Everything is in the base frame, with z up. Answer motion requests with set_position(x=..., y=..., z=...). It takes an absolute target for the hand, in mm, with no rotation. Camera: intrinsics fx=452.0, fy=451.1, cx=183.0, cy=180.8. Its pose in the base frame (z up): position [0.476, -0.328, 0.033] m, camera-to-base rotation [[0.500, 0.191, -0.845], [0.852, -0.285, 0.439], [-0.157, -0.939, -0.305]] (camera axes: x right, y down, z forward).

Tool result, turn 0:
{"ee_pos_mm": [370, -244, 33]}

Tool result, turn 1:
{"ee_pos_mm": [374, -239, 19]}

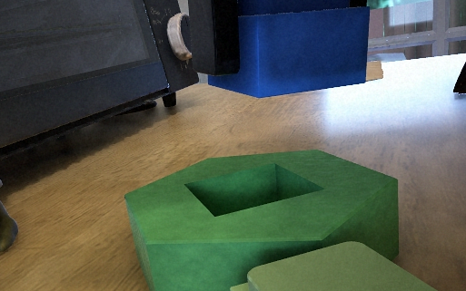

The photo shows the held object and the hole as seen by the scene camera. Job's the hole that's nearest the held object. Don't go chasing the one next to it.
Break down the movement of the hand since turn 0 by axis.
[4, 5, -14]
